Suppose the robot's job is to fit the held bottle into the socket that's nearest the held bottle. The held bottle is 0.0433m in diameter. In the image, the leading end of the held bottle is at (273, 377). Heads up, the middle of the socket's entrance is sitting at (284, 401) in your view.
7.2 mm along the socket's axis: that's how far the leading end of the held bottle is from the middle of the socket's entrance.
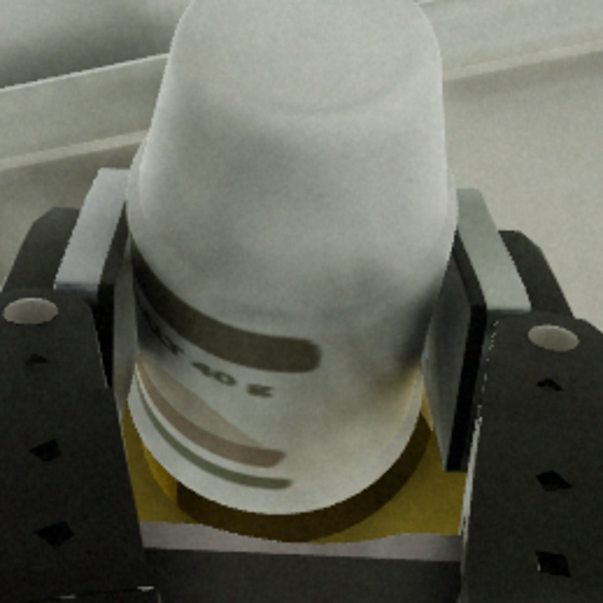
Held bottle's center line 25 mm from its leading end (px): (283, 281)
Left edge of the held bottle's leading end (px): (128, 407)
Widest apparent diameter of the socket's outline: 298 px
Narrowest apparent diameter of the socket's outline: 261 px
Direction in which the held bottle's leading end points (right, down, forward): [-0.03, 0.60, 0.80]
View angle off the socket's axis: 30°
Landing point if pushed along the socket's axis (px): (280, 400)
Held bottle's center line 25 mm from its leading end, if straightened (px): (244, 282)

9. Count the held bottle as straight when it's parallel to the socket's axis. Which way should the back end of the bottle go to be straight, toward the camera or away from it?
Away from the camera, by 3°.

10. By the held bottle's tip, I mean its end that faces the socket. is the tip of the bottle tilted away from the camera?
yes

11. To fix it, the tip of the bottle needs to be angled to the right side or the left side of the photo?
It needs to be angled to the right side.

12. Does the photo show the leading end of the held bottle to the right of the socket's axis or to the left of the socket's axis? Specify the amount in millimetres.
0.6 mm left
